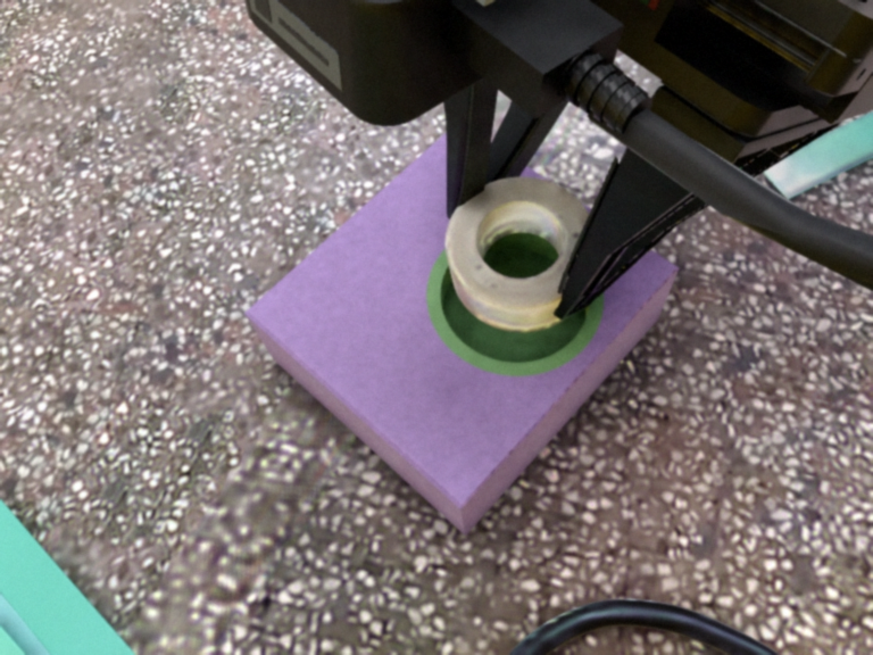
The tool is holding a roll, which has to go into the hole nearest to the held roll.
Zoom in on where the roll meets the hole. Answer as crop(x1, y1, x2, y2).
crop(350, 90, 690, 430)
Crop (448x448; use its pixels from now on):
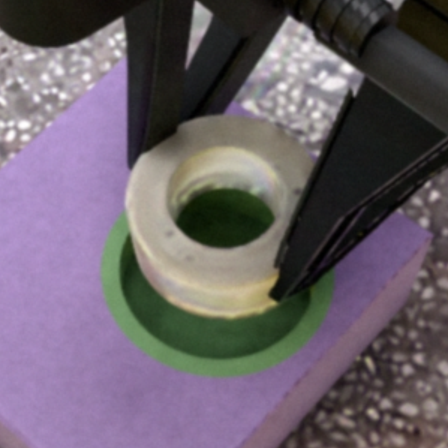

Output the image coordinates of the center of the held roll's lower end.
[225, 235]

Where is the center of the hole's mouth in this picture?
[216, 268]

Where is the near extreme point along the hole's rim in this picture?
[212, 359]

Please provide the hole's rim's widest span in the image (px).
196 px

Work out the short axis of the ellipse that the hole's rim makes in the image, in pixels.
172 px

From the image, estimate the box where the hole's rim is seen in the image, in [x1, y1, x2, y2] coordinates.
[119, 185, 315, 358]

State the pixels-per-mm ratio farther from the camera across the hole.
3.9

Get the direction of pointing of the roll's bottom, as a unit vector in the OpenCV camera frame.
[0.12, 0.40, 0.91]

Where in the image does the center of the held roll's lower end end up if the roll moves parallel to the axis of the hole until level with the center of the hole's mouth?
[225, 242]

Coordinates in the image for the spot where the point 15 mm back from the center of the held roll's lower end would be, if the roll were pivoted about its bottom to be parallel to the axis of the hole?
[227, 199]

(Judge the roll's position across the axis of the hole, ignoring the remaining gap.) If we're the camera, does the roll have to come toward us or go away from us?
toward us

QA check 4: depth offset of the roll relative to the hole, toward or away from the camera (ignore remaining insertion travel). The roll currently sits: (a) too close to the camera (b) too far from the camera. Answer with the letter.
b

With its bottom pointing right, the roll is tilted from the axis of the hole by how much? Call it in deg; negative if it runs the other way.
2.9

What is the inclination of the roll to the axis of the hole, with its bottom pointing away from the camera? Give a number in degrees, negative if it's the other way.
2.9

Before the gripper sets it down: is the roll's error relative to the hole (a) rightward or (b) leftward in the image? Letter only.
a

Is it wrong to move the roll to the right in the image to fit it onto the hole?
Yes

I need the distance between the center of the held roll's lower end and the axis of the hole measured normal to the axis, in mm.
7.2 mm
